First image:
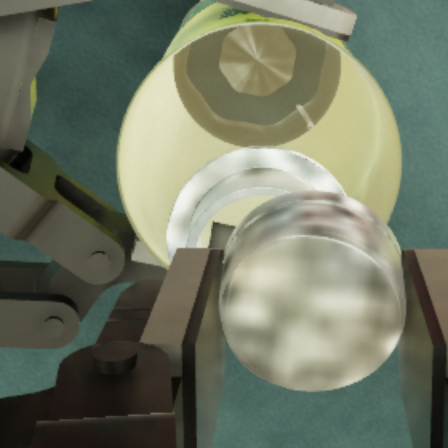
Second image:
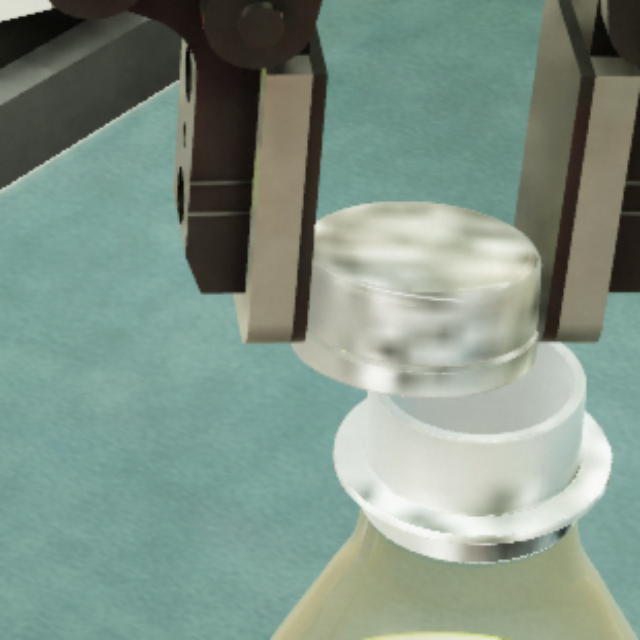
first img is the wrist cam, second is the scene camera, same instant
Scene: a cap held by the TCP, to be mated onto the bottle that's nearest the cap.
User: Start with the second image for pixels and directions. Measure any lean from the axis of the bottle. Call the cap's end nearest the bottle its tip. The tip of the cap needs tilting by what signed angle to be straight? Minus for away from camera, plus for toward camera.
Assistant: -10°
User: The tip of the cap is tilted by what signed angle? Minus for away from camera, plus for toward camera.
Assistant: +10°
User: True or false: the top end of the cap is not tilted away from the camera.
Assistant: False
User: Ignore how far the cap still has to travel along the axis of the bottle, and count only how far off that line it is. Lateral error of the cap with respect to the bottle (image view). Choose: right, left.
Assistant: Left
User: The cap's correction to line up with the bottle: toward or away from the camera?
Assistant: Away
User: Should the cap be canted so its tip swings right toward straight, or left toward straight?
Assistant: Right
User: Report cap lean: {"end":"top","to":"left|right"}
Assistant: {"end":"top","to":"right"}
